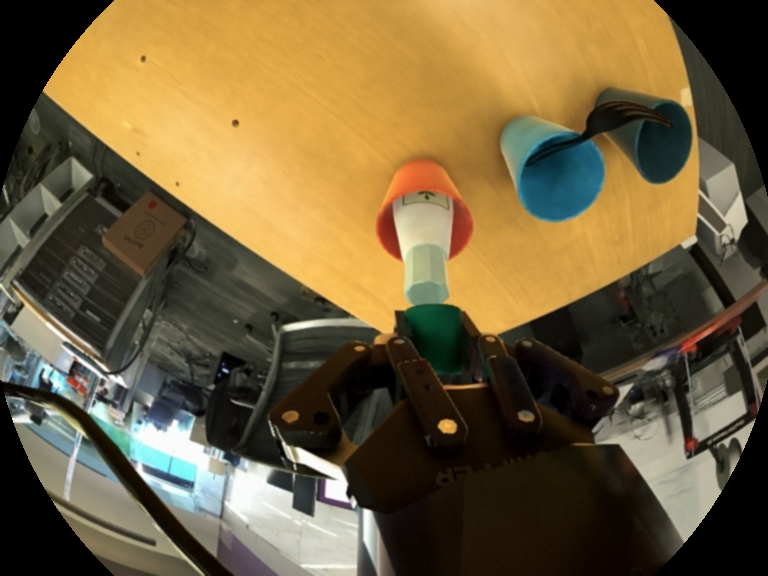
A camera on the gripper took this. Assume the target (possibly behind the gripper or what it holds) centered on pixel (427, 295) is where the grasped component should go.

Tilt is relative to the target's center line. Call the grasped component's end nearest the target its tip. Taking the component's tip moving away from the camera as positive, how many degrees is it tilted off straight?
-22°
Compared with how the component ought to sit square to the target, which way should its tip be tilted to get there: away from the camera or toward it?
Away from the camera
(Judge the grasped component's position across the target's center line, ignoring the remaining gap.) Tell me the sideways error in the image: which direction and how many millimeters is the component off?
Right, 3 mm
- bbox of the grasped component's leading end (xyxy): [404, 302, 461, 316]
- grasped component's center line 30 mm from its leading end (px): [433, 360]
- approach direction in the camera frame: [0.07, -0.76, 0.65]
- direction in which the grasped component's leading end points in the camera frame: [0.03, -0.95, 0.31]
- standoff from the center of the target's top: 12 mm
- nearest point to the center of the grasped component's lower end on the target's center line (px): [427, 310]
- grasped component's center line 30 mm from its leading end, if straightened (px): [434, 355]
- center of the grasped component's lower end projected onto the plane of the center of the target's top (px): [432, 294]
